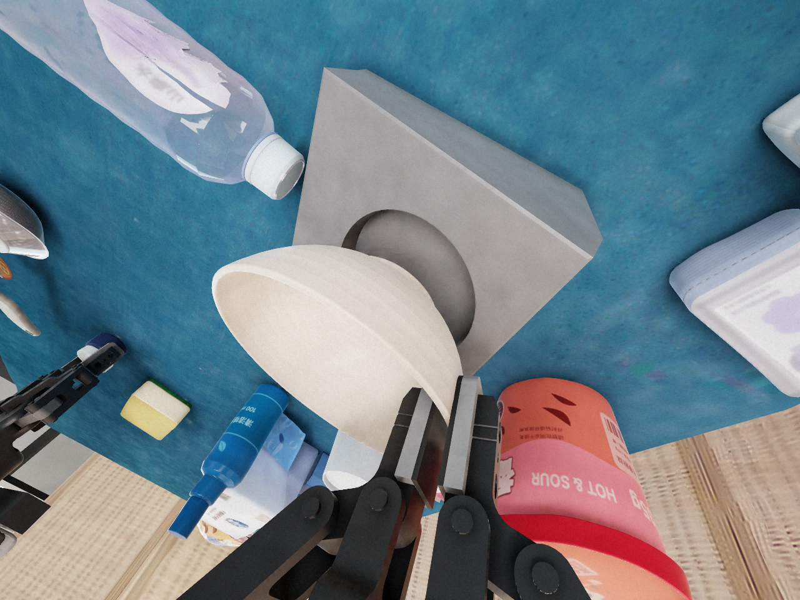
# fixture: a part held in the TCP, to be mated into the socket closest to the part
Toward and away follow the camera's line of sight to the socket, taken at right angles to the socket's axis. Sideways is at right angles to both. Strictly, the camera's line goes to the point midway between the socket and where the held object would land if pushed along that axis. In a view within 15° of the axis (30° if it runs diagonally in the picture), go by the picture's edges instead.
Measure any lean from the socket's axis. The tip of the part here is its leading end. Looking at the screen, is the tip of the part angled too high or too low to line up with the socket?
Too high
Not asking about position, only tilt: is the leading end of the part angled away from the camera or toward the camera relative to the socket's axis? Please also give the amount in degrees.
Toward, 8°
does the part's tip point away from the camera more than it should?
no
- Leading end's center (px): x=386, y=299
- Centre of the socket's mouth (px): x=398, y=288
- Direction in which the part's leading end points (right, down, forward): [0.50, -0.65, 0.58]
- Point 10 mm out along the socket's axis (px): x=387, y=296
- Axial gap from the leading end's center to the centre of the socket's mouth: 10.5 mm
